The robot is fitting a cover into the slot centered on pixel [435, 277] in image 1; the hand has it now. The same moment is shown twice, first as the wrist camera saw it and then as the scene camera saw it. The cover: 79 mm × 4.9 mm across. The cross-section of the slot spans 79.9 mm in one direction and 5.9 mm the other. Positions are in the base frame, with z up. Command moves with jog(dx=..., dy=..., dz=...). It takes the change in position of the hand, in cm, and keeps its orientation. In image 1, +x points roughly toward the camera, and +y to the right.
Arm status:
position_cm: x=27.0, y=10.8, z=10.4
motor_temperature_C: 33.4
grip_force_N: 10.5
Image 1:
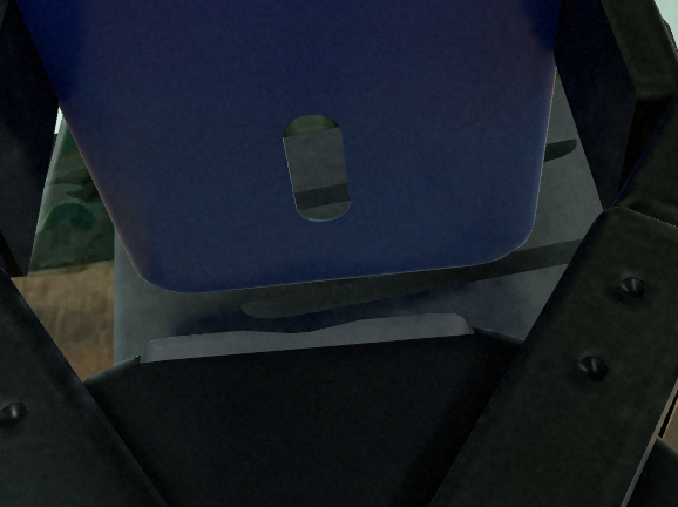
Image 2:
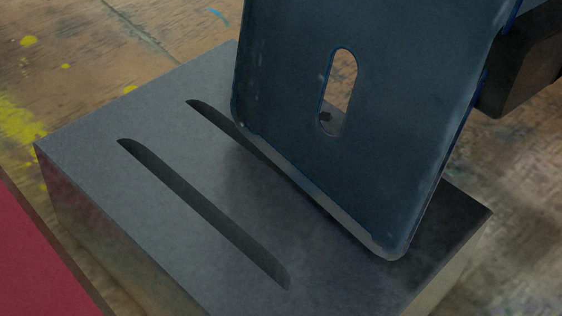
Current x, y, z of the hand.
x=27.0, y=10.8, z=10.4
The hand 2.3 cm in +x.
jog(dx=2.3, dy=0.0, dz=0.0)
